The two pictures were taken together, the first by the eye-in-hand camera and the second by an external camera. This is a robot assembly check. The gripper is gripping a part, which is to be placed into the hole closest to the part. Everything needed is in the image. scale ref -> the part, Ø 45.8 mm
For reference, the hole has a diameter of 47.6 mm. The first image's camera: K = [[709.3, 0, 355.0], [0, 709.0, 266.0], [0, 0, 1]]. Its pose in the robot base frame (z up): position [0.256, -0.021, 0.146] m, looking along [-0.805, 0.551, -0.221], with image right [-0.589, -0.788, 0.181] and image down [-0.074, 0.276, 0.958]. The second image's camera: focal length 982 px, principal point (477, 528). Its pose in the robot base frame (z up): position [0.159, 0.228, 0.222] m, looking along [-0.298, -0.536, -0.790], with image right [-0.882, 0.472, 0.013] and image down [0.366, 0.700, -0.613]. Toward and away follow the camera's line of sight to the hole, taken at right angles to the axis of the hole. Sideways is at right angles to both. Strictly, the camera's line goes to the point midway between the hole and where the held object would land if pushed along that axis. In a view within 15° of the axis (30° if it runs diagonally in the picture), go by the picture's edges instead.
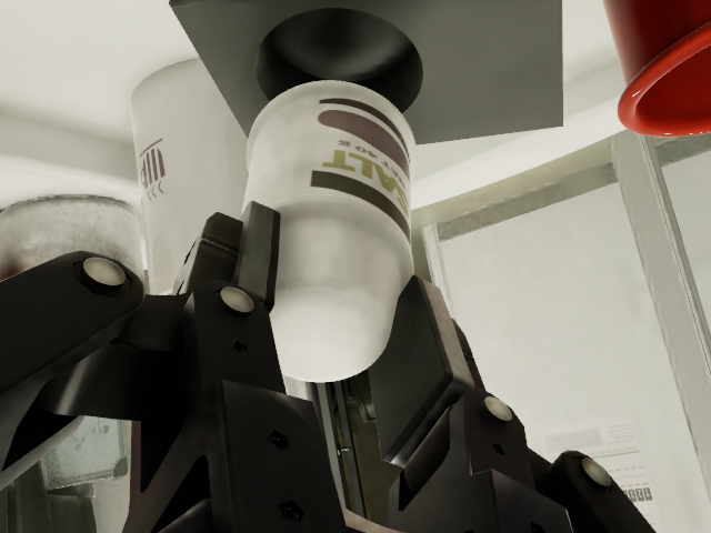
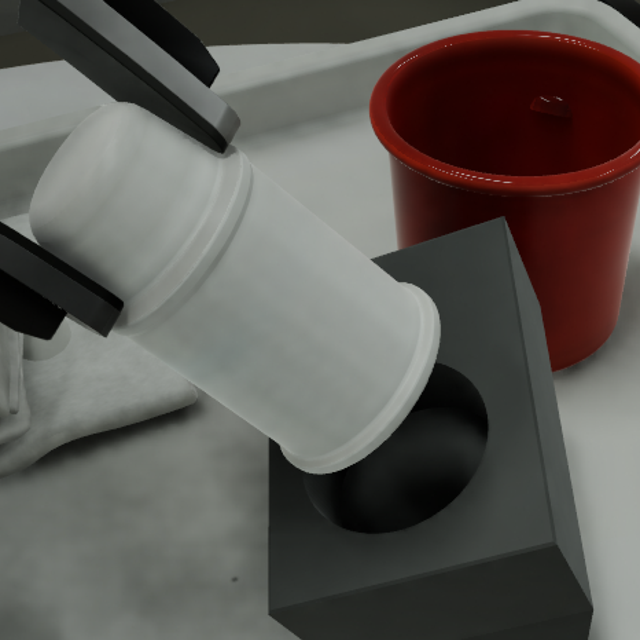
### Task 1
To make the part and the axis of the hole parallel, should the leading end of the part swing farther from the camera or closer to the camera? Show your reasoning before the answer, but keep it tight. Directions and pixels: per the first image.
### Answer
If it were straight, the part would be seen about 52° from end-on
It's seen about 31° from end-on
Its back end leans 52 - 31 = 21° closer to the camera, so its leading end points farther from the camera
So: Closer

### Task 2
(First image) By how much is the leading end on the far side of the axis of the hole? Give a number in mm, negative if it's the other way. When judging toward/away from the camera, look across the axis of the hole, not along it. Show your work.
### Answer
The first image: leading end at (332, 159), hole at (339, 76)
The second image: leading end at (359, 379), hole at (392, 443)
Let g be the gap along the axis, d the offset away from the first image's camera, and s the offset to the right in the first image
s ≈ -0.2 mm
In the first image it looks 21.8 mm out along the axis: 0.71 g + 0.7 d = 21.8
In the second image it looks 15.0 mm out along the axis: 0.63 g - 0.55 d + 0.55 s = 15.0
Solving: g = 27.1 mm, d = 3.6 mm
So: 3.6
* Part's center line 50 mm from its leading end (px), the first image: (321, 278)
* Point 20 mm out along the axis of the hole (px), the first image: (335, 130)
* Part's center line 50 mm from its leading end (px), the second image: (165, 233)
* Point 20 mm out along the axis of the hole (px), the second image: (358, 397)
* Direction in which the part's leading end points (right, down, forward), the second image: [0.62, 0.43, 0.66]
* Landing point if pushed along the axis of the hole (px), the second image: (406, 444)
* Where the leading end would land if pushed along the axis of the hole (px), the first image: (337, 85)

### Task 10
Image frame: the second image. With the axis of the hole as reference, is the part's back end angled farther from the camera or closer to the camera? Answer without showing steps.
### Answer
Farther

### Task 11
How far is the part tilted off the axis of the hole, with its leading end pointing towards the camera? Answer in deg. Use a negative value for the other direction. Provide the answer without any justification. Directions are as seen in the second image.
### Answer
15

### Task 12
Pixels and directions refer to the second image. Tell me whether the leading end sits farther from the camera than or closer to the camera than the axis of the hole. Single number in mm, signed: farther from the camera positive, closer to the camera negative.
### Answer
-2.7

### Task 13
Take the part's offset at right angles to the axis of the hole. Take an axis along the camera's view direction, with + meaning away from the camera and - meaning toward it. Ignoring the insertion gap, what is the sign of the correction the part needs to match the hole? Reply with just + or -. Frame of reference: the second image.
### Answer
+
